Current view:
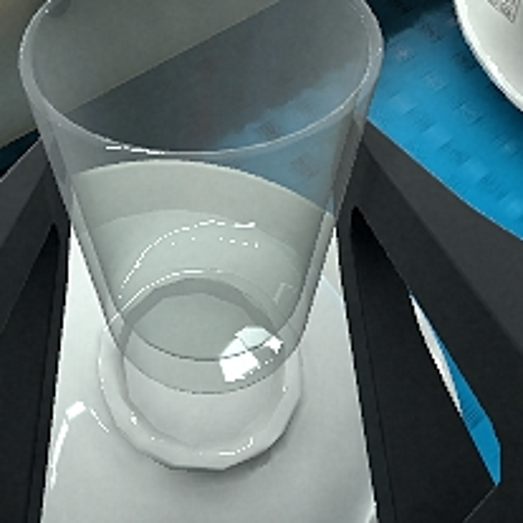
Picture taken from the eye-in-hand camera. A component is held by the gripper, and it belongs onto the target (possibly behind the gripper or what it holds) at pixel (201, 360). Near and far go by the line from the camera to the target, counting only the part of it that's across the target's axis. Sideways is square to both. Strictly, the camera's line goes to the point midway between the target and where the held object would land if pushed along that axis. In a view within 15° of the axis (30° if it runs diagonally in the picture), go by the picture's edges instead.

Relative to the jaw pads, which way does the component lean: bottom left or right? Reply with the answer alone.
right
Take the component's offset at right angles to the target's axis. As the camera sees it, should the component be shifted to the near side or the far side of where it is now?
the near side
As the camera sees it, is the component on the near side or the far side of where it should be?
the far side
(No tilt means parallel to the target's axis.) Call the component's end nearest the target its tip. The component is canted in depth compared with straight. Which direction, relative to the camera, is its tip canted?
Toward the camera
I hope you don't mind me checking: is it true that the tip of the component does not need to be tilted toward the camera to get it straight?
Yes
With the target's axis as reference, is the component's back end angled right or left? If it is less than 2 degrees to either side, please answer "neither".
left
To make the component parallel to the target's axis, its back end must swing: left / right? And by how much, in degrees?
right, 13 degrees
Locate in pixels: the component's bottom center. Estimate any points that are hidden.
[205, 307]
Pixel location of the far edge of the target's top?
[239, 273]
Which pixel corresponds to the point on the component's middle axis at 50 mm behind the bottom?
[201, 124]
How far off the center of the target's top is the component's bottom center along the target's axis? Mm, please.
15.9 mm
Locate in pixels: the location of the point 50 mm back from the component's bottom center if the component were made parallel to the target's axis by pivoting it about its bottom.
[257, 183]
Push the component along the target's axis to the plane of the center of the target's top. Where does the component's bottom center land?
[195, 331]
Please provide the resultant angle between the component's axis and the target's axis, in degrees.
15 degrees
